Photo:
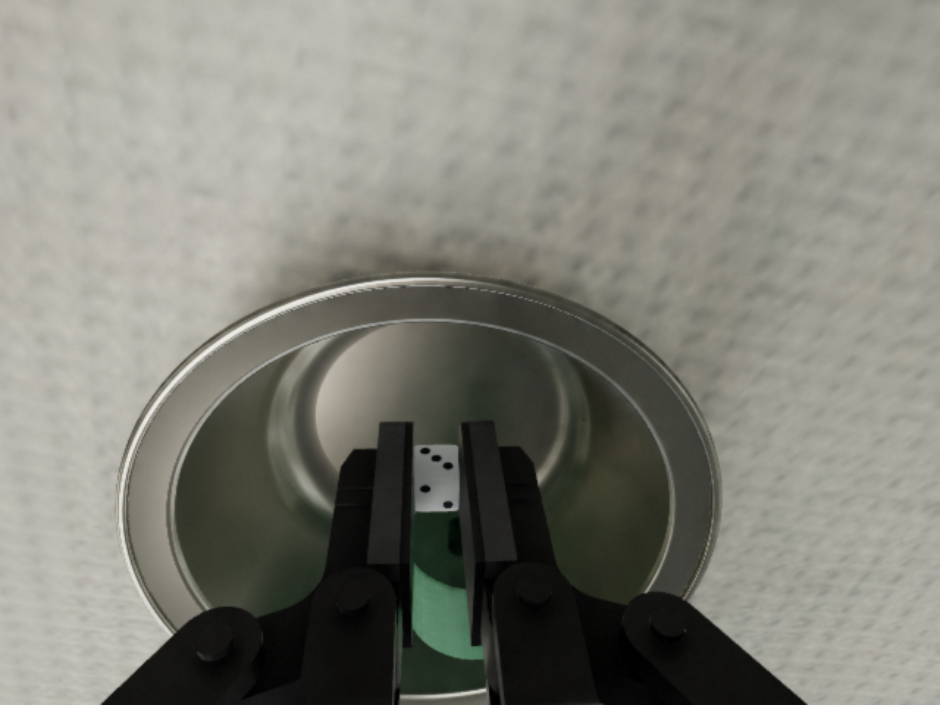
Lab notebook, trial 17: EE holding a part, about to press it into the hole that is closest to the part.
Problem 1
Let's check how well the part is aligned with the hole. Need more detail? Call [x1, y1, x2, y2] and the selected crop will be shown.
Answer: [350, 400, 560, 610]
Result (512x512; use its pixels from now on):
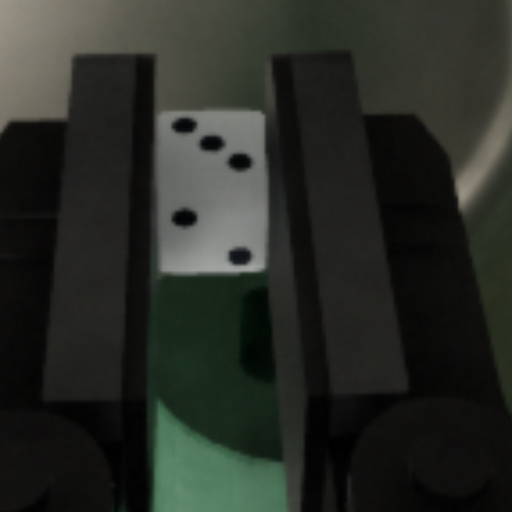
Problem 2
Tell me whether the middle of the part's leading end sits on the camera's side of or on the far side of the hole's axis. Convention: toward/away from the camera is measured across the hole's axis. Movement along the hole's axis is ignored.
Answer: Camera's side
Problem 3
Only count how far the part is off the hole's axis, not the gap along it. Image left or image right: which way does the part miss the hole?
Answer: Image left
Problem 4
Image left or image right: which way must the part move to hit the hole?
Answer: Image right
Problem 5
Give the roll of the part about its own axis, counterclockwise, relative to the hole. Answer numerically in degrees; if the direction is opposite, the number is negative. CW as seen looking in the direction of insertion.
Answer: 0.3
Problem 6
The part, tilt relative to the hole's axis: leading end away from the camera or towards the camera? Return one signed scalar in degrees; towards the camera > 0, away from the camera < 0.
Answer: -4.5
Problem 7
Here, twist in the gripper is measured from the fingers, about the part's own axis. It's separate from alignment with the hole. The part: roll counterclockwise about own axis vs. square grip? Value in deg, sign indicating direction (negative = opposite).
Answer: -0.5
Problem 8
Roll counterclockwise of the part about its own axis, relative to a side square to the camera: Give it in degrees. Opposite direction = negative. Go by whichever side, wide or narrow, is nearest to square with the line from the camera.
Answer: 1.0
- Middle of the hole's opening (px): (305, 332)
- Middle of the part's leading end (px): (211, 236)
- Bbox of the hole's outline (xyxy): [238, 285, 376, 382]
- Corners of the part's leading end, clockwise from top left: (151, 194), (269, 192), (274, 281), (149, 283)
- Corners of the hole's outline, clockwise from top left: (238, 287), (364, 285), (376, 379), (241, 382)
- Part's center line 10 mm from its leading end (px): (211, 154)
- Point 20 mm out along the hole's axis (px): (310, 166)
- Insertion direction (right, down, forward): [-0.02, 0.87, 0.49]
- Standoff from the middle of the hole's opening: 14.1 mm
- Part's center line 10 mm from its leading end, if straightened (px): (211, 148)
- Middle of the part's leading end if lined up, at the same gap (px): (309, 217)
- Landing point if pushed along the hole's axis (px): (211, 352)
